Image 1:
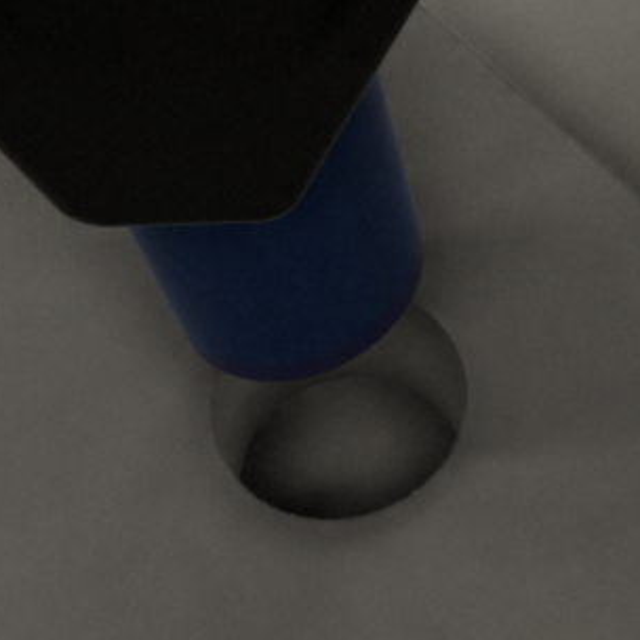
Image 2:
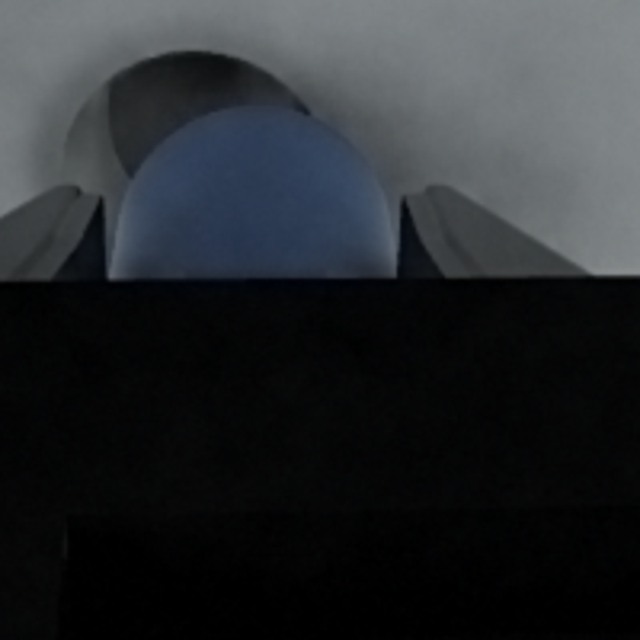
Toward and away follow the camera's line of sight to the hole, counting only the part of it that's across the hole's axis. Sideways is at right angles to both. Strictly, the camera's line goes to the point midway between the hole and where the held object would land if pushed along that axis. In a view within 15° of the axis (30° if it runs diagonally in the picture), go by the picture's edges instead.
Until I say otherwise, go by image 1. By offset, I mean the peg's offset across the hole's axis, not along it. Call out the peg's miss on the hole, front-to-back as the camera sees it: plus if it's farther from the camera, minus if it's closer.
+5.0 mm
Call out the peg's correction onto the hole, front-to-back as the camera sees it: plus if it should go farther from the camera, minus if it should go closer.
-5.0 mm
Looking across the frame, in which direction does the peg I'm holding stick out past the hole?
To the left.
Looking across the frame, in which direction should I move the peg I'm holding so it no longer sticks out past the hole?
To the right.
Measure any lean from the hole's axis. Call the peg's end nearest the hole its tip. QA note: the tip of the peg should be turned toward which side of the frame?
Left
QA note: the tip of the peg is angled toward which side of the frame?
Right
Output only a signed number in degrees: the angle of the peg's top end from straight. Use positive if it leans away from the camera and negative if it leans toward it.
7
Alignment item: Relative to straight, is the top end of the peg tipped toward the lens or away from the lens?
The top end is tipped 7° away from the lens.
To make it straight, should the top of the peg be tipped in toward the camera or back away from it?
It should be tipped 7 degrees in toward the camera.
